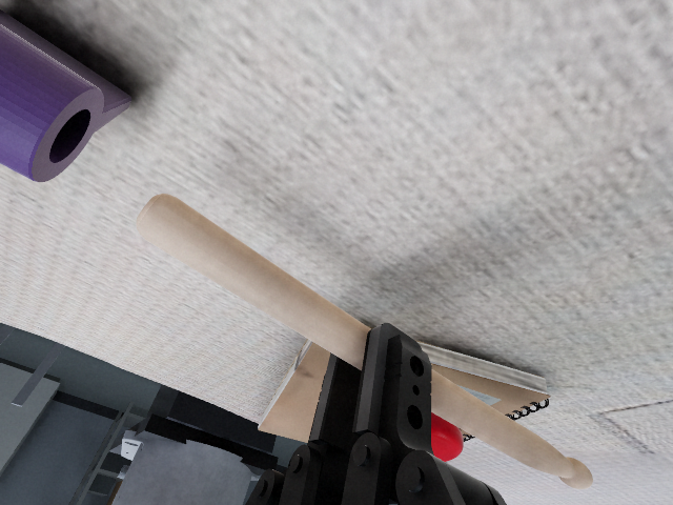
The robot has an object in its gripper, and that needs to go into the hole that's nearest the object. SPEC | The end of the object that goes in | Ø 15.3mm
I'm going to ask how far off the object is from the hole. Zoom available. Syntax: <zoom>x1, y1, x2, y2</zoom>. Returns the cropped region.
<zoom>0, 0, 400, 400</zoom>
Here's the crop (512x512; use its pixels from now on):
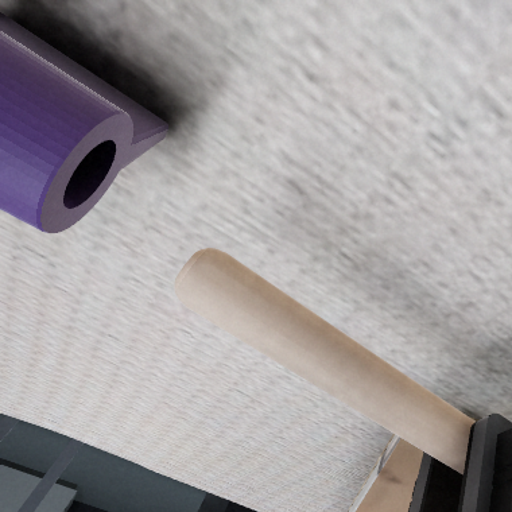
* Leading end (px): (186, 266)
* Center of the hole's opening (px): (90, 174)
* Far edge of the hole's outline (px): (102, 182)
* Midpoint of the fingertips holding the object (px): (480, 463)
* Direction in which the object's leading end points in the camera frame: [-0.76, -0.55, -0.35]
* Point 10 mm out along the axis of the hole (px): (140, 203)
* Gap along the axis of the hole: 24 mm
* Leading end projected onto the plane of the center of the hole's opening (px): (71, 202)
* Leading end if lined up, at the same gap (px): (202, 240)
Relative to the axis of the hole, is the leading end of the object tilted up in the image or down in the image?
Up
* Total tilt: 3°
